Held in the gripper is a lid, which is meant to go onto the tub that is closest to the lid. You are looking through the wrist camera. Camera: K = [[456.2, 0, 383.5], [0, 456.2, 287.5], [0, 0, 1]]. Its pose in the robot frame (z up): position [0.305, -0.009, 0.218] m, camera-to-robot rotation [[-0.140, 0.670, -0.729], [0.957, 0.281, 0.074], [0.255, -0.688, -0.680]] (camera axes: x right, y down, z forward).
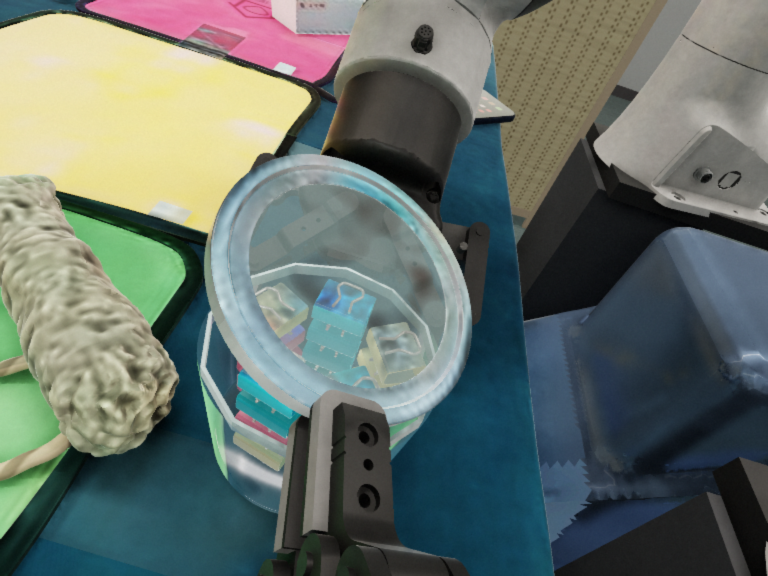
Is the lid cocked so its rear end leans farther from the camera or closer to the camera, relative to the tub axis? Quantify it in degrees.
11° closer

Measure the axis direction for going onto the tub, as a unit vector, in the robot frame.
[0.00, 0.00, -1.00]

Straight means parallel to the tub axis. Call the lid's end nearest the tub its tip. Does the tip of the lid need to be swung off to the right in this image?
Yes.

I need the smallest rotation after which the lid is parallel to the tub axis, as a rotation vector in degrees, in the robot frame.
[21, -10, 0]

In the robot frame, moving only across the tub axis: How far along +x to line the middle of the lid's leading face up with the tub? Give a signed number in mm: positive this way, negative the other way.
5.0

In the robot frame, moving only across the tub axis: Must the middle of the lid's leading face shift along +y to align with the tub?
No

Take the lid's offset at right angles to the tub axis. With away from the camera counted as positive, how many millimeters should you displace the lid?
-5.0 mm

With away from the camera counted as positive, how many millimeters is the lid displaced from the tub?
5.0 mm
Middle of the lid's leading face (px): (351, 284)
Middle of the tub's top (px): (327, 343)
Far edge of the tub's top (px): (350, 267)
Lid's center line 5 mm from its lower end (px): (358, 278)
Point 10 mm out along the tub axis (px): (332, 328)
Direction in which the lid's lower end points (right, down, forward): [-0.54, 0.41, 0.73]
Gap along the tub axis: 30.9 mm
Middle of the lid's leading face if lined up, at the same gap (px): (342, 291)
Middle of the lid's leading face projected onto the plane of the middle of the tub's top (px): (336, 336)
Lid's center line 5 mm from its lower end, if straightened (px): (354, 275)
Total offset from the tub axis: 5.6 mm
